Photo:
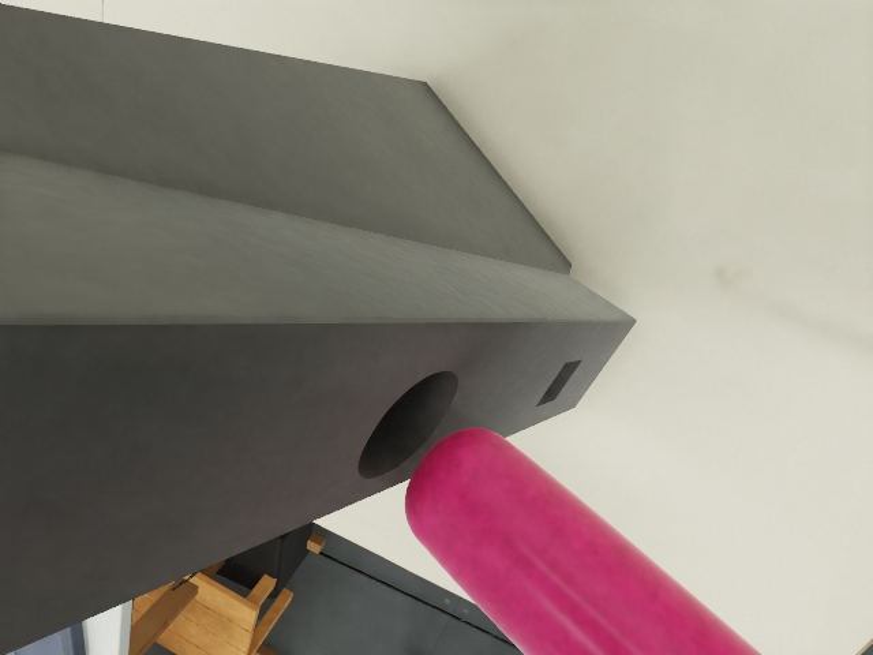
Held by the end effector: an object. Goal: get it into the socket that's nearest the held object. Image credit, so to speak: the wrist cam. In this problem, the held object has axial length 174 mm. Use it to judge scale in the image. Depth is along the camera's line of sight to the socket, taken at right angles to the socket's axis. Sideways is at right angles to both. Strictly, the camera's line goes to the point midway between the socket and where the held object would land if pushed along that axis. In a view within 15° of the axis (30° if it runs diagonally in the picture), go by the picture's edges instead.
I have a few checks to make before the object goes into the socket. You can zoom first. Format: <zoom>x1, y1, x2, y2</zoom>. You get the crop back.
<zoom>320, 285, 690, 655</zoom>
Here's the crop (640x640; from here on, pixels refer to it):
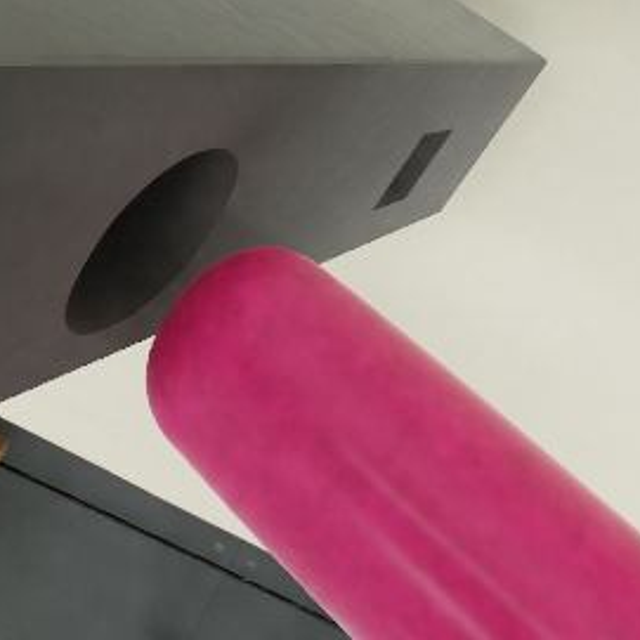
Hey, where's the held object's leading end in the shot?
(186, 296)
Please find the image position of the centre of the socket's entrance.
(155, 242)
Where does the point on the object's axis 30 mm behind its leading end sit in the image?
(438, 532)
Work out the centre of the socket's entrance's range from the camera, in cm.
9.0 cm
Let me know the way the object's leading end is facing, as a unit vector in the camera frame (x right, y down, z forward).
[-0.71, -0.56, 0.42]
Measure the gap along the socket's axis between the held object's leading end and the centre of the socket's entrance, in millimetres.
4 mm
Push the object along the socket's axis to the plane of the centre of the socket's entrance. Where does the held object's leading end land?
(157, 268)
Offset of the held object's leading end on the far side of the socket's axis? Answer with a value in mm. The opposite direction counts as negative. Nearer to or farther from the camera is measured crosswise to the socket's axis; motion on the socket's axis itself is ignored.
5
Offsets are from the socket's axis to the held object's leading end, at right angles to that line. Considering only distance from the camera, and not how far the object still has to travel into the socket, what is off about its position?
It is too far from the camera
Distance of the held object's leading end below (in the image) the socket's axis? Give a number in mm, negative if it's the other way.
2
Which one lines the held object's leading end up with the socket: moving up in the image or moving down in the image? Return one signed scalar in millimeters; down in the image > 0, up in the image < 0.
-2
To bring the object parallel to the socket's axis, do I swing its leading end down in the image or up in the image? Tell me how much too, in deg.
up, 1 degree
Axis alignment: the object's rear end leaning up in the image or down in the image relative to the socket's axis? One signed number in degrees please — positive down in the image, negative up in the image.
-1
